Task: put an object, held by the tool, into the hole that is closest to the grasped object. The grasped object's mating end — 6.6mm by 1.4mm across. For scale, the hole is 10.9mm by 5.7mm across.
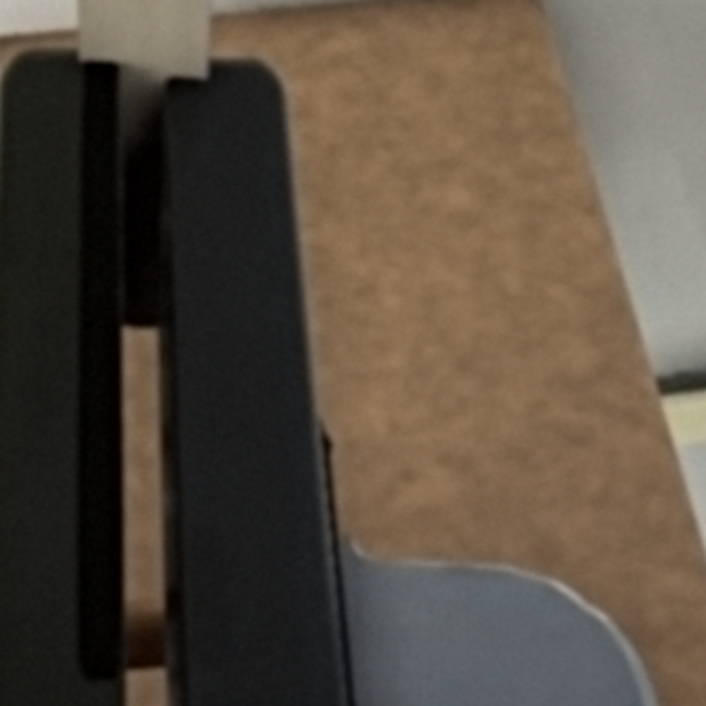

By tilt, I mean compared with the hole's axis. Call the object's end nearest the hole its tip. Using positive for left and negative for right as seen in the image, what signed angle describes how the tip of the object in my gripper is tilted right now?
5°

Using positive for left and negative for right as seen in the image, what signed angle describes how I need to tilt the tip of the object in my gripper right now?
-5°

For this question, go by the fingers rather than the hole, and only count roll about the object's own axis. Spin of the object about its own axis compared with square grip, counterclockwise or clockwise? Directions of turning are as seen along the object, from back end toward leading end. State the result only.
Clockwise

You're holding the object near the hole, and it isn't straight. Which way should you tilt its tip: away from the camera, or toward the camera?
away

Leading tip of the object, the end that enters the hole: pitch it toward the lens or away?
Away

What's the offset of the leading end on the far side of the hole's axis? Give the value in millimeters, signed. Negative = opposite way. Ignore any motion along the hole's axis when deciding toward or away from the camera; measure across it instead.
4.0

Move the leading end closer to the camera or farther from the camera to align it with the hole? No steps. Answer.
Closer

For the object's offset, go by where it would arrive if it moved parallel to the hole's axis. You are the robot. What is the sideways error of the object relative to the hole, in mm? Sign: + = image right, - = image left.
+1.0 mm

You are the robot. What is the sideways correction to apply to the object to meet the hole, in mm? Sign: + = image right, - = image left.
-1.0 mm

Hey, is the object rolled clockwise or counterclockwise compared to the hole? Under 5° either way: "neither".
Clockwise

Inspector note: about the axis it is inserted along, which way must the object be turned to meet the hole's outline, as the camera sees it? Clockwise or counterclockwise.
counterclockwise

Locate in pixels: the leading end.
(139, 321)

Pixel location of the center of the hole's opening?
(163, 632)

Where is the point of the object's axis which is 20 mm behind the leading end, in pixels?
(144, 76)

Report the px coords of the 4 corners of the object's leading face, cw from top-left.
(95, 309), (186, 316), (184, 334), (92, 326)

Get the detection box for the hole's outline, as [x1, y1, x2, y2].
[88, 592, 240, 673]

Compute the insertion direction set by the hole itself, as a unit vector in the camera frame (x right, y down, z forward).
[0.12, 0.62, 0.78]

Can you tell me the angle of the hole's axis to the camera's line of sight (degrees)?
26°

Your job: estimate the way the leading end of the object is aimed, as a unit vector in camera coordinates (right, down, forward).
[0.03, 0.66, 0.75]

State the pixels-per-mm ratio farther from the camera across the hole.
12.4

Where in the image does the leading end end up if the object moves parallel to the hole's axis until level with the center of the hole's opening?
(170, 583)

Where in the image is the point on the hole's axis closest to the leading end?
(130, 377)
